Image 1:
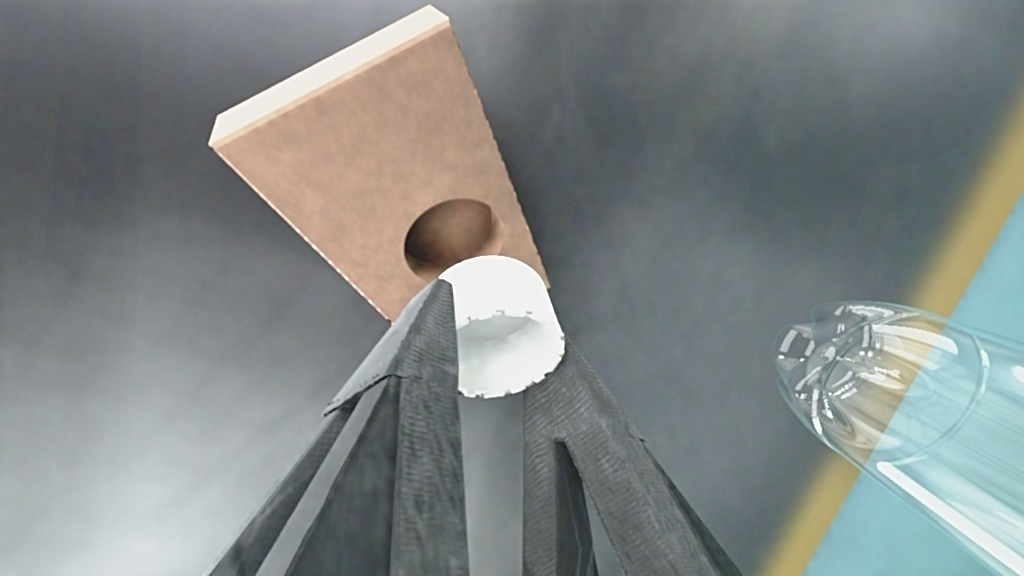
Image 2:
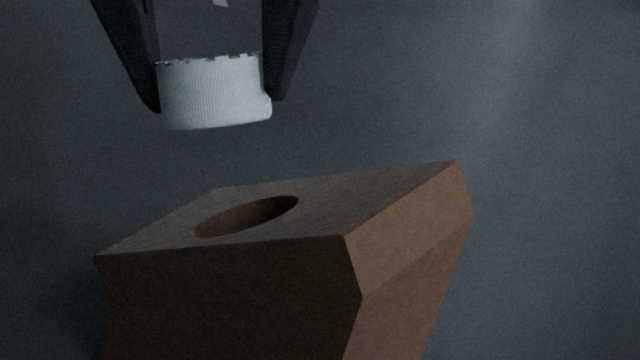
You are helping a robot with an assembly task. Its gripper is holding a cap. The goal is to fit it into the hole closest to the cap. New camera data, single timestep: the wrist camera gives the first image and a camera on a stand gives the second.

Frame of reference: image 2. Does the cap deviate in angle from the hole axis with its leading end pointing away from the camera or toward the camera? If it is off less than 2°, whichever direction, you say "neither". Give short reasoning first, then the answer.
Leading end at (218, 123)
10 mm back along its center line: (214, 87)
If it were straight, that would be at (206, 88)
The difference has a component of 0.4 px away from the camera
At about 0.47 px/mm, that's 0.4 / 0.47 = 0.9 mm
Its rear end leans asin(0.9 / 10) = 5° that way, so its leading end points toward the camera
Answer: Toward
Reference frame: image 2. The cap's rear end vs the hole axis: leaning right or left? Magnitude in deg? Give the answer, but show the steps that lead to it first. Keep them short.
Leading end at (218, 123)
10 mm back along its center line: (214, 87)
If it were straight, that would be at (206, 88)
The difference has a component of 7.4 px right
At about 3.7 px/mm, that's 7.4 / 3.7 = 2.0 mm
Its rear end leans asin(2.0 / 10) = 12° that way, so its leading end points left
Answer: 12° right
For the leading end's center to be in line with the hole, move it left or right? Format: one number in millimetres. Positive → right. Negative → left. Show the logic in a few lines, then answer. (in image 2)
Leading end at (218, 123), hole at (245, 216)
Gap along the axis ≈ 27.2 mm
Pushed straight in, it lands at (248, 216)
Its miss has a component of 3.2 px right
Scale that way ≈ 3.62 px/mm
Offset = 3.2 / 3.62 = 0.9 mm
Answer: -0.9
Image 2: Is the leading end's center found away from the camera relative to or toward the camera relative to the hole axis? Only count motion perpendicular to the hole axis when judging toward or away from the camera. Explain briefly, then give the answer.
Image 2: leading end at (218, 123), hole at (245, 216)
Image 1: leading end at (486, 300), hole at (456, 244)
Let g be the gap along the axis, d the offset away from image 2's camera, and s the offset to the right in image 2
s ≈ 0.9 mm
In image 2 it looks 26.2 mm out along the axis: 0.98 g + 0.22 d = 26.2
In image 1 it looks 0.5 mm across the axis (right is positive): -0.67 d - 0.75 s = 0.5
Solving: g = 27.1 mm, d = -1.8 mm
Answer: Toward
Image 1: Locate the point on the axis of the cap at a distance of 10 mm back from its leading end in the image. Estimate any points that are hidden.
(491, 330)
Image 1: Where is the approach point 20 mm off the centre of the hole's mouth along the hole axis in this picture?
(477, 287)
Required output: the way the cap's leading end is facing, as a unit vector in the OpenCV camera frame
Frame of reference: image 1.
[-0.17, -0.68, 0.71]
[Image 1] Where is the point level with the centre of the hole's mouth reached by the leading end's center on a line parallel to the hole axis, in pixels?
(455, 239)
